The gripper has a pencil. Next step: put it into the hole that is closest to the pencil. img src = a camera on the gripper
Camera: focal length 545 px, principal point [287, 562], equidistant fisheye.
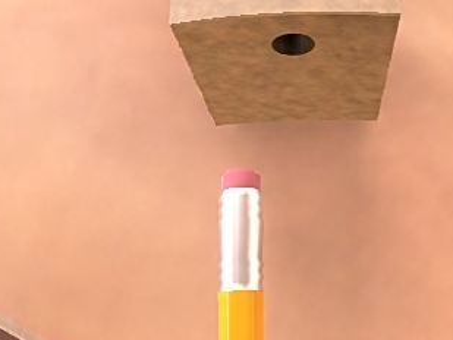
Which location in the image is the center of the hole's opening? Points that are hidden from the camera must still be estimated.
[293, 44]
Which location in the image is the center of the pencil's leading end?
[241, 171]
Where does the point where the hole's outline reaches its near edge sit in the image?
[294, 33]
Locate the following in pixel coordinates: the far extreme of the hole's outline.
[292, 55]
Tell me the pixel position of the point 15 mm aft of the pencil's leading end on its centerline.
[241, 252]
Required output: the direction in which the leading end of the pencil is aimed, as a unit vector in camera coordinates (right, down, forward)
[0.00, -0.91, -0.41]
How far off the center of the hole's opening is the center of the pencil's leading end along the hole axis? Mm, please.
32.9 mm
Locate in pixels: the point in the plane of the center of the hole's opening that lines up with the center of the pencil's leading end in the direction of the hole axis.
[241, 29]
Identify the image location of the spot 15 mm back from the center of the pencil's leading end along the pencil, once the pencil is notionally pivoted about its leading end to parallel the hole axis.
[242, 250]
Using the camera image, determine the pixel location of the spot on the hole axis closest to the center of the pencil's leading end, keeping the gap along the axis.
[297, 182]
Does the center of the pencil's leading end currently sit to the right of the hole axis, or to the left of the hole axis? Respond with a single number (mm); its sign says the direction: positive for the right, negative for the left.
-9.7
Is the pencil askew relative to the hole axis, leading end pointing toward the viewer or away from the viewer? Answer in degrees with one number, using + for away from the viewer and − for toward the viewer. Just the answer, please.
-6.2
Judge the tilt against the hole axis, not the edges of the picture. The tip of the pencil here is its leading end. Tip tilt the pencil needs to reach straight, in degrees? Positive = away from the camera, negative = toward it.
+6.2°
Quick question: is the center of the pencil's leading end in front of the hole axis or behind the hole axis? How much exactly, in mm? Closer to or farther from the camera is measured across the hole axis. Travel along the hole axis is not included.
6.0 mm in front
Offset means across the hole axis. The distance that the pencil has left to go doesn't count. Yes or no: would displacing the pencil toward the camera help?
No
